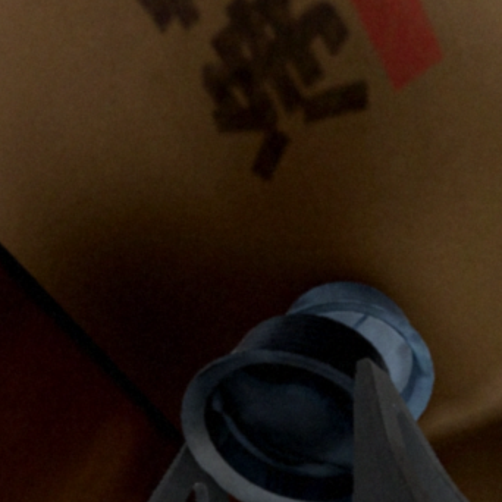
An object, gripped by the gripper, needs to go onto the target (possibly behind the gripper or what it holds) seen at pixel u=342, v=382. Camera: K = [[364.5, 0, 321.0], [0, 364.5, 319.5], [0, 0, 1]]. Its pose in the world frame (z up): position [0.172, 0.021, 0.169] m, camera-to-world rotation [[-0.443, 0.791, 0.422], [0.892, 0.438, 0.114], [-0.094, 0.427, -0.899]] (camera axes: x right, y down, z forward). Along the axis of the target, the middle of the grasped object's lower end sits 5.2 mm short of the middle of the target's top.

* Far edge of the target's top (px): (332, 448)
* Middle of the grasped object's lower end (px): (312, 383)
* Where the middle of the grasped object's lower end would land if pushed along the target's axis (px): (313, 376)
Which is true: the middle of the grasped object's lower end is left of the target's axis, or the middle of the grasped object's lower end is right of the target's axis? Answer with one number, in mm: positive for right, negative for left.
-13
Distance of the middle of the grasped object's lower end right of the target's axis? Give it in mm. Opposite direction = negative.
-13
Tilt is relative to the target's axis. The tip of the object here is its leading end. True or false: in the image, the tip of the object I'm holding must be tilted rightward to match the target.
False
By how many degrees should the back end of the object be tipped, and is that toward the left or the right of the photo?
7°, toward the right.
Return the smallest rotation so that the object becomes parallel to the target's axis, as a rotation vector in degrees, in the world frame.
[-5, -6, 0]
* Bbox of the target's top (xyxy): [255, 300, 434, 449]
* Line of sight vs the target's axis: 35°
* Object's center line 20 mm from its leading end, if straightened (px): (306, 415)
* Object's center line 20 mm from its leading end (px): (299, 416)
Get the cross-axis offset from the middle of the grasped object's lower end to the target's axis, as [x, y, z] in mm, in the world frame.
[-3.3, 12.3, 0.0]
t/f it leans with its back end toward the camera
false
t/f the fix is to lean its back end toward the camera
true
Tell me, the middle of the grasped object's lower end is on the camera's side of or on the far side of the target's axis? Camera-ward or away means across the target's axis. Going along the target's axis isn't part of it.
Camera's side
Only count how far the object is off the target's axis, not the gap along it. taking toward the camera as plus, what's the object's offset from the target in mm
+1 mm
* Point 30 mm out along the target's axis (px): (339, 431)
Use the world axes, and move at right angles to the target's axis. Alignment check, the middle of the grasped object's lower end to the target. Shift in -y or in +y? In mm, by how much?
12 mm +y
